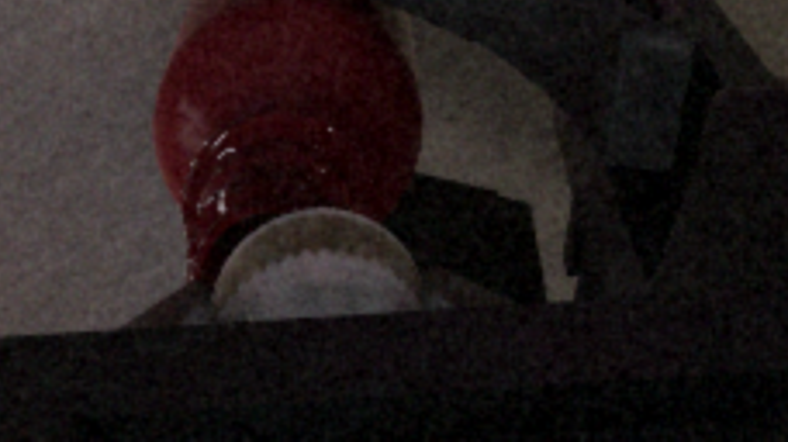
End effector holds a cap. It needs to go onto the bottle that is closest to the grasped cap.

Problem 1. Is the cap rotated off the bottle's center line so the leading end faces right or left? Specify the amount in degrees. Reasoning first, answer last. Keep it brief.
Leading end at [318, 311]
10 mm back along its center line: [320, 359]
If it were straight, that would be at [316, 361]
The difference has a component of 4.6 px right
At about 7.6 px/mm, that's 4.6 / 7.6 = 0.6 mm
Its back end leans asin(0.6 / 10) = 3° that way, so its leading end points left
Final answer: left, 3 degrees
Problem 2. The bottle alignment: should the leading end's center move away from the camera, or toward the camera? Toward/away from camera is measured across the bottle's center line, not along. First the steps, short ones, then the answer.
Leading end at [318, 311], bottle at [272, 280]
Gap along the axis ≈ 12.0 mm
Pushed straight on, it lands at [319, 259]
Its miss has a component of 24.0 px toward the camera
Scale that way ≈ 6.25 px/mm
Offset = 24.0 / 6.25 = 3.8 mm
Final answer: away
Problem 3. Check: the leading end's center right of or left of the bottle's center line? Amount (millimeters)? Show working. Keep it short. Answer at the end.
Leading end at [318, 311], bottle at [272, 280]
Gap along the axis ≈ 12.0 mm
Pushed straight on, it lands at [319, 259]
Its miss has a component of 46.1 px right
Scale that way ≈ 6.56 px/mm
Offset = 46.1 / 6.56 = 7.0 mm
Final answer: right, 7.0 mm
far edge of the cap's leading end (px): [310, 414]
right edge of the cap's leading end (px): [424, 313]
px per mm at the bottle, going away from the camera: 6.2
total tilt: 4 degrees
